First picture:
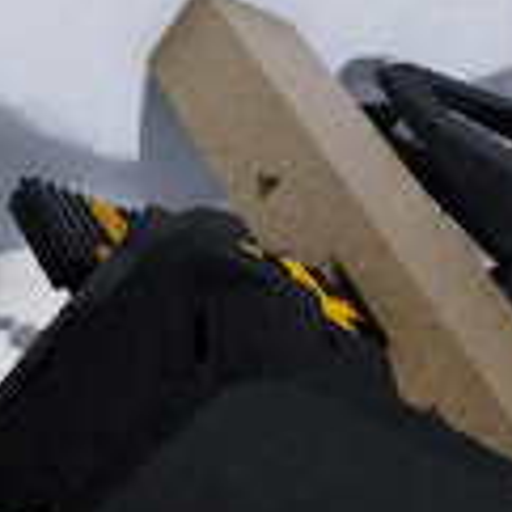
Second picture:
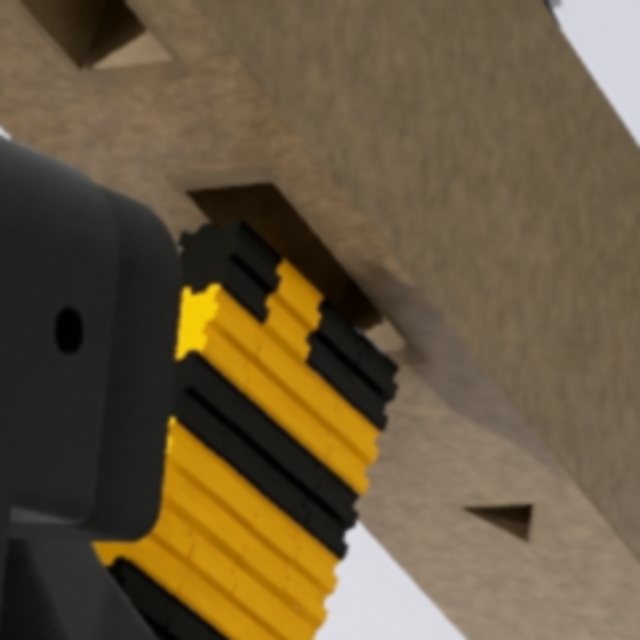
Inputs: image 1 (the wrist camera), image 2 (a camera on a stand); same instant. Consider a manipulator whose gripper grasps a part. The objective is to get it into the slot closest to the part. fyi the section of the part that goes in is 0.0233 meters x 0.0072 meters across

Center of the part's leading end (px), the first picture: (339, 315)
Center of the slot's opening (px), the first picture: (349, 313)
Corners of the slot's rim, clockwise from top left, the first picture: (335, 257), (391, 342), (364, 372), (310, 287)
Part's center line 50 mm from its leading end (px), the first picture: (160, 264)
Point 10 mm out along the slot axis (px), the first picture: (317, 307)
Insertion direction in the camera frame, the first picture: [0.72, 0.25, 0.65]
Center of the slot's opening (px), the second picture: (299, 271)
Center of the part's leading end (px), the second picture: (294, 297)
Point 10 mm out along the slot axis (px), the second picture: (270, 370)
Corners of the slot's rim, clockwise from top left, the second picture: (183, 190), (273, 181), (410, 349), (324, 355)
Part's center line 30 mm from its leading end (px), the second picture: (192, 607)
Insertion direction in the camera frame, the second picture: [0.22, -0.87, 0.43]
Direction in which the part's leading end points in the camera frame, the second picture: [0.25, -0.88, 0.40]
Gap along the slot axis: 2.9 mm
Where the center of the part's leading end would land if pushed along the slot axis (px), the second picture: (303, 268)
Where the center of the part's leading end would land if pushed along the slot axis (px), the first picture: (349, 317)
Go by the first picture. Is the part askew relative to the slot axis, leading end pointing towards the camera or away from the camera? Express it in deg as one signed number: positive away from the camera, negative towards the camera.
1
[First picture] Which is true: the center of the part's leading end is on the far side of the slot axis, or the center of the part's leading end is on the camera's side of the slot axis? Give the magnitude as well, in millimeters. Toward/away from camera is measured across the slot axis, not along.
0.0 mm
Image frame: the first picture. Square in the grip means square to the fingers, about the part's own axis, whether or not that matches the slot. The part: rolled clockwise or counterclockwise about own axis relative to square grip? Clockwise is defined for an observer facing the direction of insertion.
Counterclockwise
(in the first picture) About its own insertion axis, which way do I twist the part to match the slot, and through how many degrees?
Clockwise, through 7 degrees.
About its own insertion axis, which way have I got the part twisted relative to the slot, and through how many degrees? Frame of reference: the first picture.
Counterclockwise, through 7 degrees.
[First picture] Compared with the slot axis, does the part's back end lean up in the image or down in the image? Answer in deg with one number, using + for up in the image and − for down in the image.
3
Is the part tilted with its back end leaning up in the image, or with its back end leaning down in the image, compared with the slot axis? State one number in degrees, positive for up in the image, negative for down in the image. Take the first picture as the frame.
3
